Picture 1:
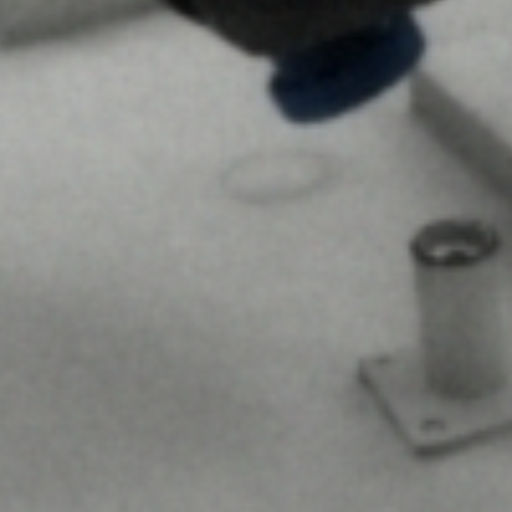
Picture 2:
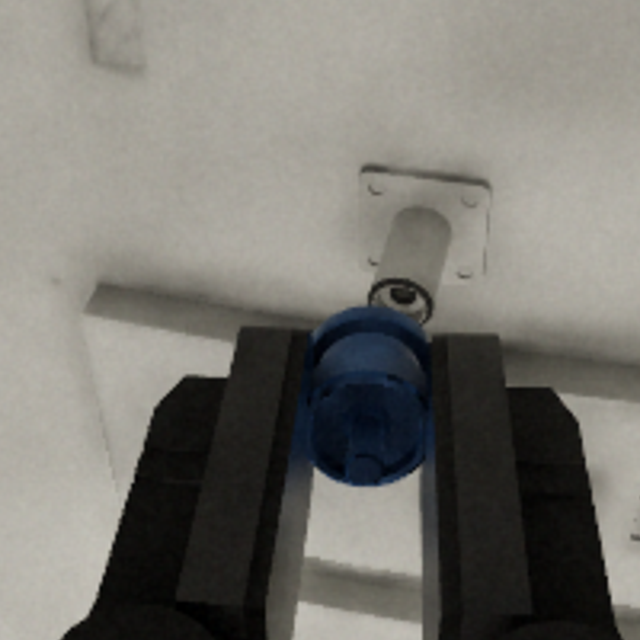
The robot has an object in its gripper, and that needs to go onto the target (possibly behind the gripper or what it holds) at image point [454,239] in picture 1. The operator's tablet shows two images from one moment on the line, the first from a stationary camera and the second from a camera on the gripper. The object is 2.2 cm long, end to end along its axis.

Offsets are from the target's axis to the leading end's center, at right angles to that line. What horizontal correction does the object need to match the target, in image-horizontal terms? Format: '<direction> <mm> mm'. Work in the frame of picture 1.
right 7 mm

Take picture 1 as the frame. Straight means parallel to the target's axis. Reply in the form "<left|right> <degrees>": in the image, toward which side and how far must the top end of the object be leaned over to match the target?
right 21

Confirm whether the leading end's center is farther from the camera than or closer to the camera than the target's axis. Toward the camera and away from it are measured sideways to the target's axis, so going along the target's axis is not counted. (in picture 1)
Closer
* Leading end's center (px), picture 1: [356, 81]
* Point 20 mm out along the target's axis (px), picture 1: [432, 38]
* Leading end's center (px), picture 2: [370, 363]
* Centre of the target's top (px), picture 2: [399, 306]
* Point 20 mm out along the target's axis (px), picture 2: [364, 423]
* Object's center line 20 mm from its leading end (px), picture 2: [363, 458]
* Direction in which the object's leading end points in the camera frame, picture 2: [0.06, -0.22, 0.97]
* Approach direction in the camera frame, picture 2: [0.24, -0.51, 0.83]
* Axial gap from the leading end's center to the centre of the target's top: 18 mm
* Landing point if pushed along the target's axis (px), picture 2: [401, 260]
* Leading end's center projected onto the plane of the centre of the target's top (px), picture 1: [379, 259]
